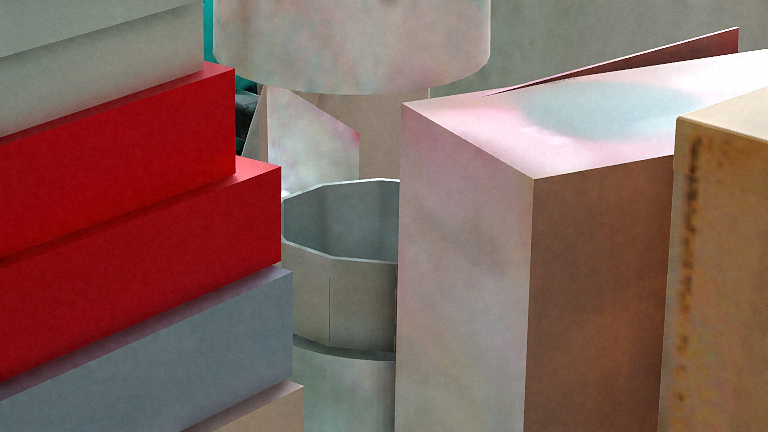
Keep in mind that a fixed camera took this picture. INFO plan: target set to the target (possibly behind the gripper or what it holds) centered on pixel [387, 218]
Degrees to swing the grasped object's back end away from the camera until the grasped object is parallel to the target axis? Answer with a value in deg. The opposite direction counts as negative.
+2
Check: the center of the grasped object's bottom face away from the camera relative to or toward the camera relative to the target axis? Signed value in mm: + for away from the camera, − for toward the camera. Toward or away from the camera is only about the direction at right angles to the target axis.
+14
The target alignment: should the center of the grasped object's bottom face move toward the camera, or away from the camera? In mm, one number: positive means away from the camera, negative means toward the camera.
-14
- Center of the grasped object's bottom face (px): (351,50)
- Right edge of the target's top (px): (511,220)
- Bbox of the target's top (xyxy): [265, 178, 509, 263]
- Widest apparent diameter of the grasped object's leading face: 277 px
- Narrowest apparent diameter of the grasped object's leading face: 84 px
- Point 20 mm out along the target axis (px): (389,132)
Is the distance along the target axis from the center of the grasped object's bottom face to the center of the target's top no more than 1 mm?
No
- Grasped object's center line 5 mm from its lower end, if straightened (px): (351,28)
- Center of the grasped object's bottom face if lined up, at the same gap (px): (390,68)
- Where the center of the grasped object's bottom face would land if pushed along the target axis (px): (349,197)
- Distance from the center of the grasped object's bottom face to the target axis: 16 mm
